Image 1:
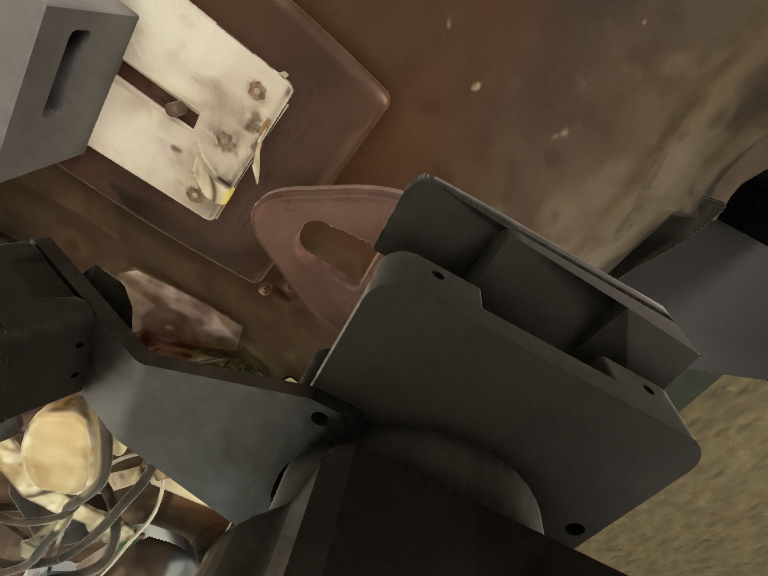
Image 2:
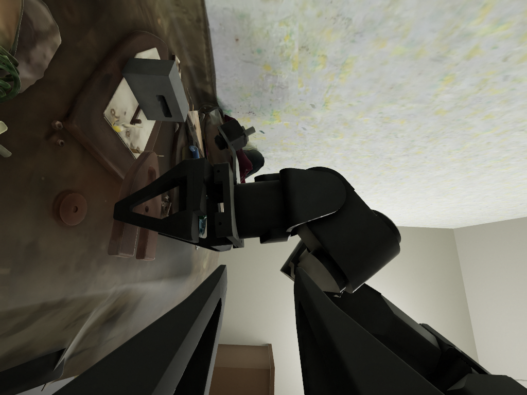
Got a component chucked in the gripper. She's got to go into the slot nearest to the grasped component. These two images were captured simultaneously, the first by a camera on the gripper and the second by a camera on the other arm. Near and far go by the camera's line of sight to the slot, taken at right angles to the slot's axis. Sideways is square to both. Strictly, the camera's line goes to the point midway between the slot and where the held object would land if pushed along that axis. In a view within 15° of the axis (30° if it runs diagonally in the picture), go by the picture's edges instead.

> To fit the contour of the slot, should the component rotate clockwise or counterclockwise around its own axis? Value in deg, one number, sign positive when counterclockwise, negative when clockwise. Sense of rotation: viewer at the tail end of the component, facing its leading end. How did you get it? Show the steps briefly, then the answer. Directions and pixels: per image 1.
Across its leading end, its midline runs from [250, 217] to [259, 194]
Matched to the slot, that would run from [250, 217] to [259, 194]
So it's rolled about 0°
So: 0
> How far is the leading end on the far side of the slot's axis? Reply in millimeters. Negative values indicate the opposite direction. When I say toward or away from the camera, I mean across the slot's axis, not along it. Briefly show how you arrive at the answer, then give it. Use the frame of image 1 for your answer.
Image 1: leading end at [254, 206], slot at [65, 75]
Image 2: leading end at [151, 152], slot at [164, 106]
Let g be the gap along the axis, d the offset away from image 1's camera, and s the offset downward in image 1
s ≈ 0.5 mm
In image 1 it looks 66.9 mm out along the axis: 0.91 g + 0.42 d = 66.9
In image 2 it looks 4.4 mm across the axis (right is positive): -0.99 d - 0.15 s = 4.4
Solving: g = 75.6 mm, d = -4.5 mm
So: -4.5
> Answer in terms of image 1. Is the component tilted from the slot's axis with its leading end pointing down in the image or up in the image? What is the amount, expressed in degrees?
Down, 7 degrees
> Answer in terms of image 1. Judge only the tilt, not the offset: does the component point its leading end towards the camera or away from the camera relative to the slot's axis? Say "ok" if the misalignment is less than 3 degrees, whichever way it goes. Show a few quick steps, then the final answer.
Leading end at [254, 206]
50 mm back along its center line: [366, 265]
If it were straight, that would be at [356, 275]
The difference has a component of 3.9 px towards the camera
At about 0.57 px/mm, that's 3.9 / 0.57 = 6.8 mm
Its tail end leans asin(6.8 / 50) = 8° that way, so its leading end points away from the camera
So: Away
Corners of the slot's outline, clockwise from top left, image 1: [71, 29], [92, 30], [60, 115], [40, 119]
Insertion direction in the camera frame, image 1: [-0.78, -0.54, -0.31]
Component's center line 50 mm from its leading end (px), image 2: [144, 192]
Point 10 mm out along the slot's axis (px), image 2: [162, 112]
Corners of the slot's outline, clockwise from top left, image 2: [155, 94], [163, 95], [172, 117], [164, 117]
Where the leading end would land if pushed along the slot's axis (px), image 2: [168, 107]
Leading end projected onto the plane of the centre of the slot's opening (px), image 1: [58, 72]
